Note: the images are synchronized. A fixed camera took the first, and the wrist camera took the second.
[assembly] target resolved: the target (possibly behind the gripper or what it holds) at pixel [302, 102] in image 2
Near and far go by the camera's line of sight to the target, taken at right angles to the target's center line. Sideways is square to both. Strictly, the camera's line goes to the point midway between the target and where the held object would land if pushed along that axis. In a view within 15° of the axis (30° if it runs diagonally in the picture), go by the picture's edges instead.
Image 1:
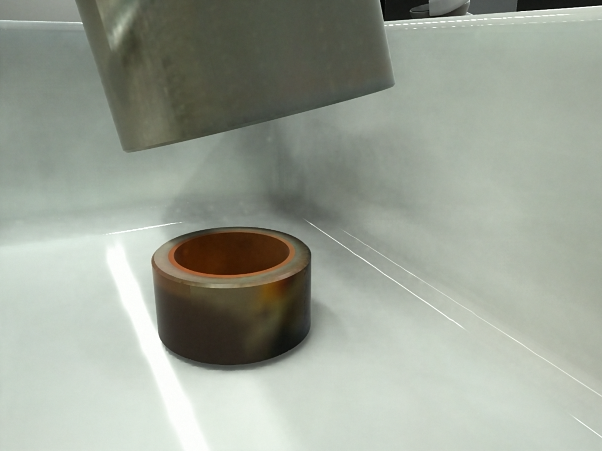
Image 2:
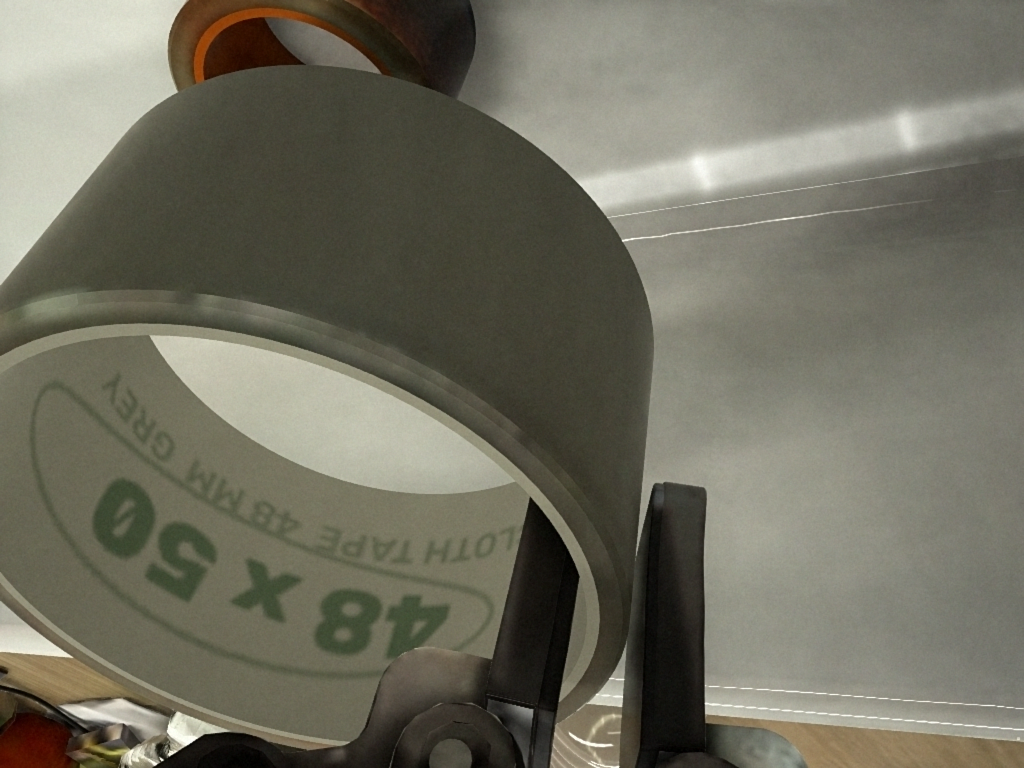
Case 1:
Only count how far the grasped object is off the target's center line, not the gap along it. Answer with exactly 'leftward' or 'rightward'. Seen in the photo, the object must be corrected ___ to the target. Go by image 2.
leftward

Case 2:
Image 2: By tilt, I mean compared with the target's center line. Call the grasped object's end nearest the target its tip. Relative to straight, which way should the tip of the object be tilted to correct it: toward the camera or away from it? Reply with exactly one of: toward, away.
toward

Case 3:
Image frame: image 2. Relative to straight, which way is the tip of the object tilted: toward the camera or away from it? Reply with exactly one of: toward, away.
away
